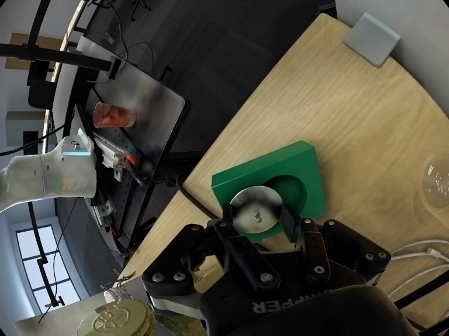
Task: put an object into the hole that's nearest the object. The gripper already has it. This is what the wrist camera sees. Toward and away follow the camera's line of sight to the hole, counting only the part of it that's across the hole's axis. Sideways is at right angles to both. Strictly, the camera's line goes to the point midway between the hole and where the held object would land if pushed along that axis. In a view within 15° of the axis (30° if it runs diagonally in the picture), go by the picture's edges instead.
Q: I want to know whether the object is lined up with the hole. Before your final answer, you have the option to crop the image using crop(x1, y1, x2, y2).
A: crop(170, 140, 340, 310)
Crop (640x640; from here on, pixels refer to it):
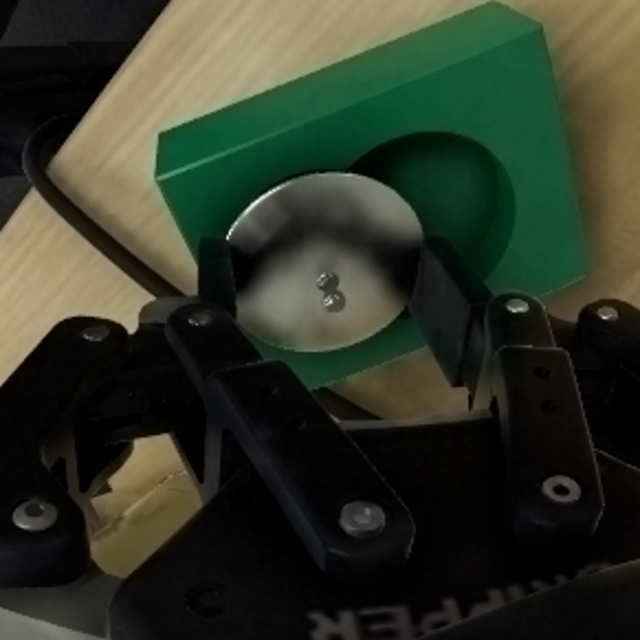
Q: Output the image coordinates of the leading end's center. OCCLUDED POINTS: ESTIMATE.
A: (318, 252)
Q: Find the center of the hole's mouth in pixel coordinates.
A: (419, 231)
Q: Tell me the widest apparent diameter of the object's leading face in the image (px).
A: 184
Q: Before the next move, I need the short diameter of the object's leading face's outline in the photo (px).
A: 154
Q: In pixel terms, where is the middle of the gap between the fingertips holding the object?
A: (319, 266)
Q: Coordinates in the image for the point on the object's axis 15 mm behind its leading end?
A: (329, 285)
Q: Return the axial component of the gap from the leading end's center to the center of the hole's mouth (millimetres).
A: 0.7
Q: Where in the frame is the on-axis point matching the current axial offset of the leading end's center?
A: (419, 232)
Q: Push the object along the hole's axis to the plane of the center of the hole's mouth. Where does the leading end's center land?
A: (318, 251)
